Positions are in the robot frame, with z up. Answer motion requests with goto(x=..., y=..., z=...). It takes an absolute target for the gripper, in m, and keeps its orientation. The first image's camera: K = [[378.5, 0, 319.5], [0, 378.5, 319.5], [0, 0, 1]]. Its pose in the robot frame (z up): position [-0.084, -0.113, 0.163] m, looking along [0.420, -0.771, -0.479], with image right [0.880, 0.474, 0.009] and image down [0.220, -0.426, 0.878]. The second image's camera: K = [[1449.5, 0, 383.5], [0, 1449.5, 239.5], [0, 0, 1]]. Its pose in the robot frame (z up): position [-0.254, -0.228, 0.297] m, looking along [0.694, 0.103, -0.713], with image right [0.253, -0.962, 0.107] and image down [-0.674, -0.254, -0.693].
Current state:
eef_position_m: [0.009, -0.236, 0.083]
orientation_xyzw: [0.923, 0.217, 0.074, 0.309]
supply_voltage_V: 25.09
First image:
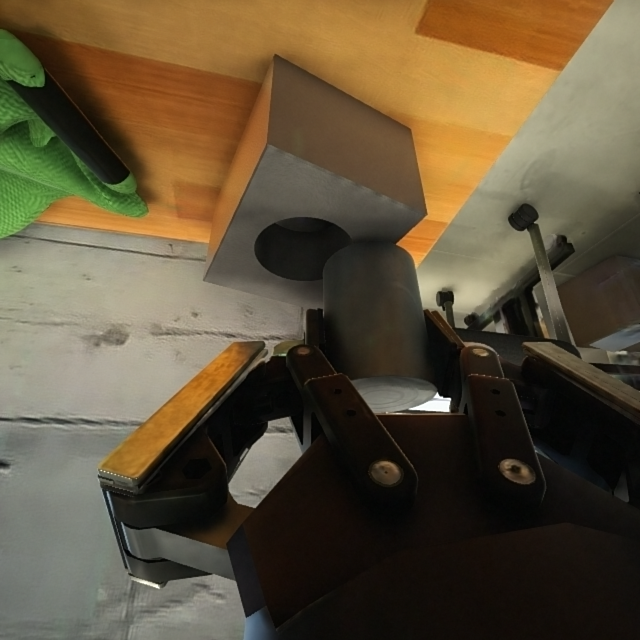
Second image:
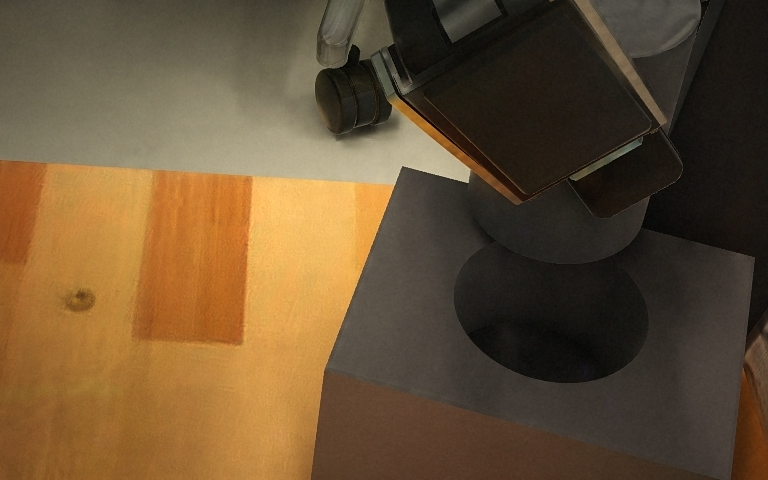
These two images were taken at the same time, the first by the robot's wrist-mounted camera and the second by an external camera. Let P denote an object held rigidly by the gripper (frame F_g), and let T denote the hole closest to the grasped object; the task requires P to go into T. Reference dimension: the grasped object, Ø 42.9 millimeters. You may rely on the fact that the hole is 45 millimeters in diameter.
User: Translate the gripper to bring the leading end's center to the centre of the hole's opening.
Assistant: goto(x=-0.022, y=-0.241, z=0.080)
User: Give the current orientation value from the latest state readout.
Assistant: [0.923, 0.217, 0.074, 0.309]
